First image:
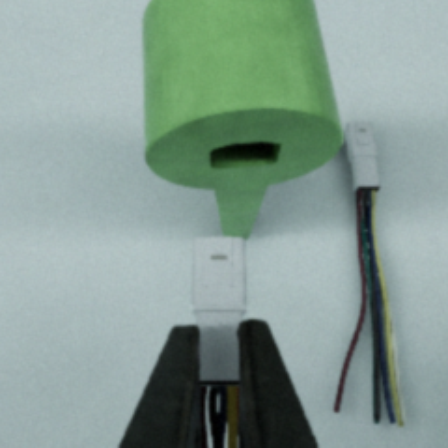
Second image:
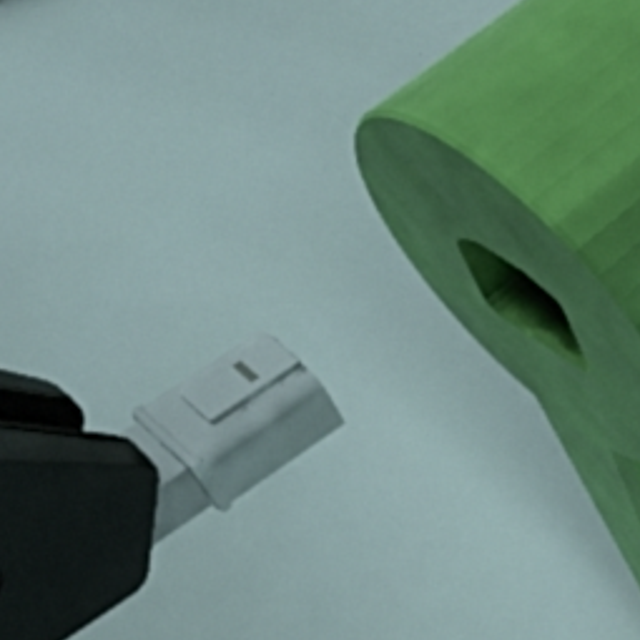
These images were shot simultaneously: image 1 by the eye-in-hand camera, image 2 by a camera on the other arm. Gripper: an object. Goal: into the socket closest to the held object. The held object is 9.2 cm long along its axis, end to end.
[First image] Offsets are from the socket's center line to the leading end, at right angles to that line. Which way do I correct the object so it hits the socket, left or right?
right
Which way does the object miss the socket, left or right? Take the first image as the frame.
left
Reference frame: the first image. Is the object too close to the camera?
Yes.
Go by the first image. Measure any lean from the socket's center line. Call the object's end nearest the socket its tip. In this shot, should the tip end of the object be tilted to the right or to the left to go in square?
It should be tilted to the left.
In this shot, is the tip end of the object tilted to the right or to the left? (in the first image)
It's tilted to the right.
